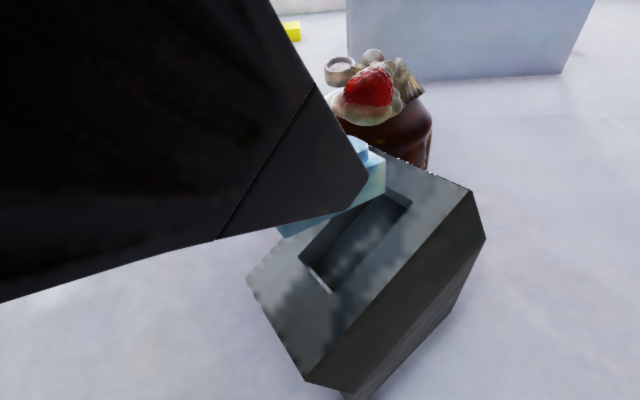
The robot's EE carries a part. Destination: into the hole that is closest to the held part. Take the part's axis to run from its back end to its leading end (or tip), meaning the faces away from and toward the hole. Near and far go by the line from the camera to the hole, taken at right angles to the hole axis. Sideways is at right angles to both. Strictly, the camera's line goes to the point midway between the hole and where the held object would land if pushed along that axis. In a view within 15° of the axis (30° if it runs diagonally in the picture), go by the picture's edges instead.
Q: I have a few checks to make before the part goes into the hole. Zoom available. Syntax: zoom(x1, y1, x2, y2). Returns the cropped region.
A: zoom(210, 90, 440, 320)
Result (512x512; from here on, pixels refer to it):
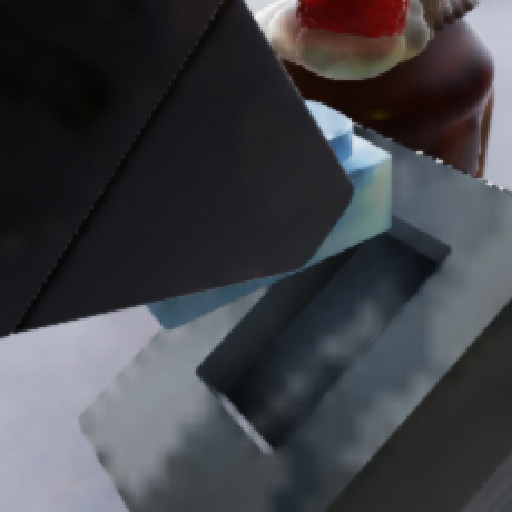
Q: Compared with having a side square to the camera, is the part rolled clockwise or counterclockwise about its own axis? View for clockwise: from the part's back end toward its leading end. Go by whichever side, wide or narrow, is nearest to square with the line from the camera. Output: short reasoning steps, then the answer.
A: Across its leading end, its midline runs from [136, 295] to [353, 201]
Square to the camera, that would run from [126, 259] to [379, 230]
So it's rolled about 28° counterclockwise
Answer: Counterclockwise
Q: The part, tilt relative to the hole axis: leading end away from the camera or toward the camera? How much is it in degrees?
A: Toward, 2 degrees
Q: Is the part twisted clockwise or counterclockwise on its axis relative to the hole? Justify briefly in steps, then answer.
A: Across its leading end, its midline runs from [136, 295] to [353, 201]
Matched to the hole, that would run from [139, 298] to [350, 199]
So it's rolled about 2° clockwise
Answer: Clockwise
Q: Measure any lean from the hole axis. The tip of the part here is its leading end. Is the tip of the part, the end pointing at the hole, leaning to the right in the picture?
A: No
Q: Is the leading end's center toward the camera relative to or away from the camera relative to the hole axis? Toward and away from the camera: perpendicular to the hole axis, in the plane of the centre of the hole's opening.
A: Away
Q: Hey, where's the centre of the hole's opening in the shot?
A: [316, 314]
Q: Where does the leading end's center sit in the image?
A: [252, 245]
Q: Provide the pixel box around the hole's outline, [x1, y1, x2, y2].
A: [193, 194, 454, 457]
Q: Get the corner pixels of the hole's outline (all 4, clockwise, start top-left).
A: [356, 194], [454, 248], [268, 457], [193, 371]
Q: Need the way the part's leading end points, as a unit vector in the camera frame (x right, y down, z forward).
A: [0.10, 0.81, 0.57]
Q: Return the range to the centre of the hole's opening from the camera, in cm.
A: 9.1 cm
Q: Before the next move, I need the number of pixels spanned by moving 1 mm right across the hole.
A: 7.7
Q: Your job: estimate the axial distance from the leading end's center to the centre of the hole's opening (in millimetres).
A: 12.0 mm
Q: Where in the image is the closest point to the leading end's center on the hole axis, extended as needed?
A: [273, 266]
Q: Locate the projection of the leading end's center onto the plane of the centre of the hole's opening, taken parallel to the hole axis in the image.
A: [295, 292]
